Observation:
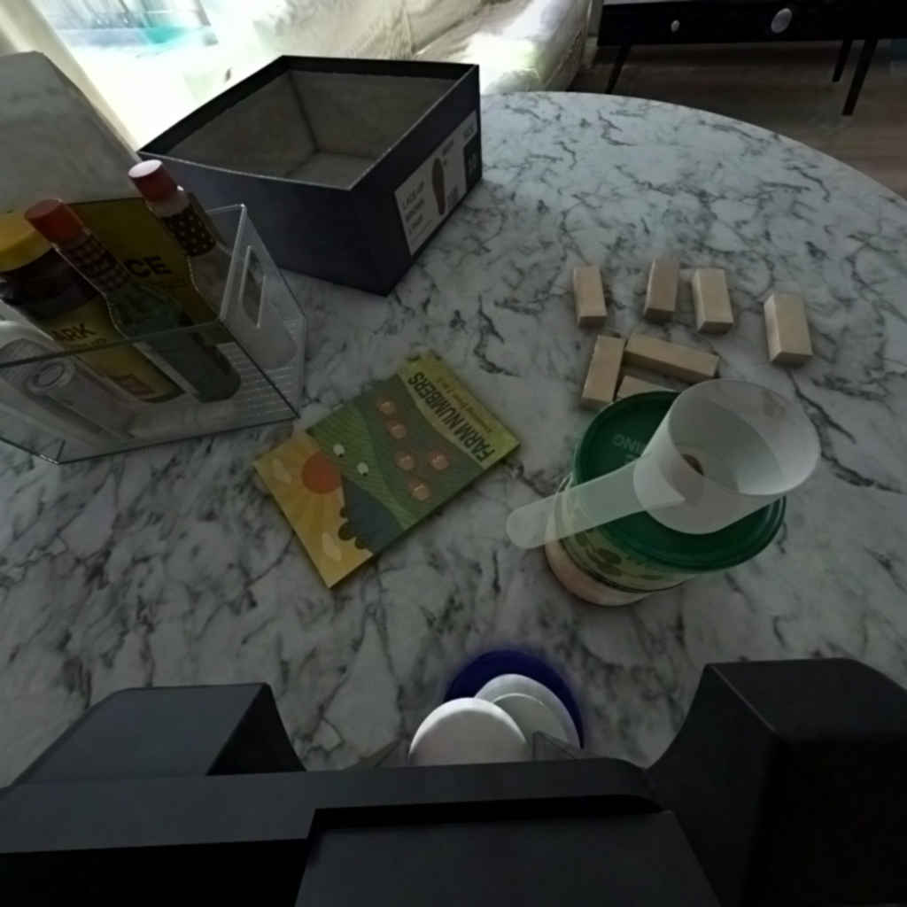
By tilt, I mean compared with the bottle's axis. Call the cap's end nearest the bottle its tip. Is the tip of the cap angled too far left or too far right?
Too far left
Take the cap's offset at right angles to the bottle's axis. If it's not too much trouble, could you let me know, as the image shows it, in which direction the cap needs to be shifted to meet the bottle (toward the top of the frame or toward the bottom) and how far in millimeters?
Toward the top of the frame, 2.6 mm
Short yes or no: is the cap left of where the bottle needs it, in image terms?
Yes
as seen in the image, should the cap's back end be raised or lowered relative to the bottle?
it should be raised.
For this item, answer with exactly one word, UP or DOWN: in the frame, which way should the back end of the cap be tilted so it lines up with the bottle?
UP
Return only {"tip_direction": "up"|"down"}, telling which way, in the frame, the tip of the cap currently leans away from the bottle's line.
{"tip_direction": "up"}
